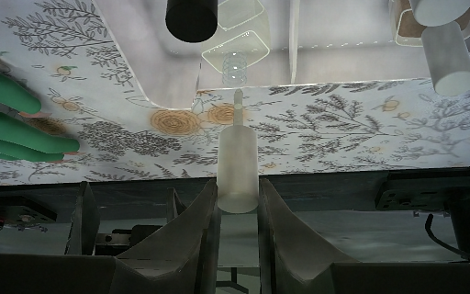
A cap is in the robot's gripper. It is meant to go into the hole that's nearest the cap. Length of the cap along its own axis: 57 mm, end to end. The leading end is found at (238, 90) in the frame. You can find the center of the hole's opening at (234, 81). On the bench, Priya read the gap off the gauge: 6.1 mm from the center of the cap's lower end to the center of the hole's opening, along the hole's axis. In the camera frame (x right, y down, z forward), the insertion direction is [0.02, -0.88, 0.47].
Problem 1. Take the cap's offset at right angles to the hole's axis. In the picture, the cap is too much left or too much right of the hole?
Too much right
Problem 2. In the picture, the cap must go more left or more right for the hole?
More left
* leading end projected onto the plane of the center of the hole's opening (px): (238, 79)
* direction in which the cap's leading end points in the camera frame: [0.01, -0.79, 0.61]
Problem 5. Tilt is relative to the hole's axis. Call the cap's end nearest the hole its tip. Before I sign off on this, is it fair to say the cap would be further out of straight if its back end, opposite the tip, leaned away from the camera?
No
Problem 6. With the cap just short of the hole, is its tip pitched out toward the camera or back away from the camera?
Back away from the camera
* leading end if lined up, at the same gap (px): (234, 92)
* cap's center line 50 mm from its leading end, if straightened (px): (235, 195)
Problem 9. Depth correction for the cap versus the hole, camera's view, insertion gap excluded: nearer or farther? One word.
farther
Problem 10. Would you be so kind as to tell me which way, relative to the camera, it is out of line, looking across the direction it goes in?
Toward the camera
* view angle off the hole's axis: 52 degrees
